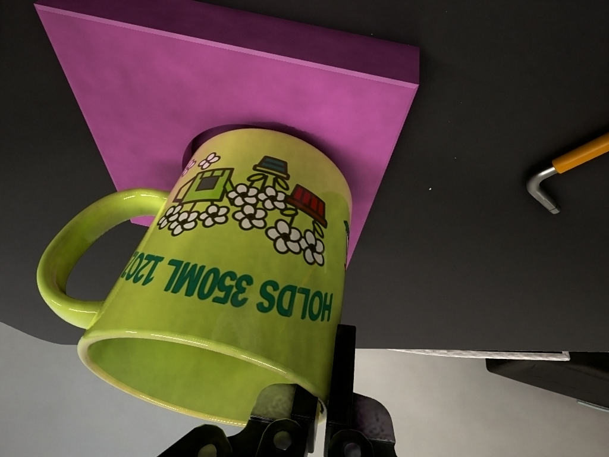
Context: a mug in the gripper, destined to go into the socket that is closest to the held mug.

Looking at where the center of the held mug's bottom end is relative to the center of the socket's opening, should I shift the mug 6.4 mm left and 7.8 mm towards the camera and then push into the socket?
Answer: Not yet. That move goes the wrong way. Tilt the mug's tail end 3 deg away from the camera, pivoting on its leading end. Move the mug 6.4 mm left and 7.8 mm away from the camera. Then push it straight in.
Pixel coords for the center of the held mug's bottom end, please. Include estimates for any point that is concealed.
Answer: [269, 197]
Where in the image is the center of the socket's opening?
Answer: [259, 191]
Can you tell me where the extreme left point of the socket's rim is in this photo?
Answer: [181, 162]
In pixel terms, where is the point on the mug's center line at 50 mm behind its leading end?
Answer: [242, 279]
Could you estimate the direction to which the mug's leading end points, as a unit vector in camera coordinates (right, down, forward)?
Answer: [0.17, -0.74, 0.65]
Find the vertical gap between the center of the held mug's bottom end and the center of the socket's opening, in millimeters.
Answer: 8.3 mm
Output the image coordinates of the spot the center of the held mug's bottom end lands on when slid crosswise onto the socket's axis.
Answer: [254, 202]
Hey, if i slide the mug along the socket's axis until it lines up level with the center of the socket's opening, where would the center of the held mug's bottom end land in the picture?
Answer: [273, 186]
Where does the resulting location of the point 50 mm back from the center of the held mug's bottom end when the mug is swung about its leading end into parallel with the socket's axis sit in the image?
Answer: [240, 282]
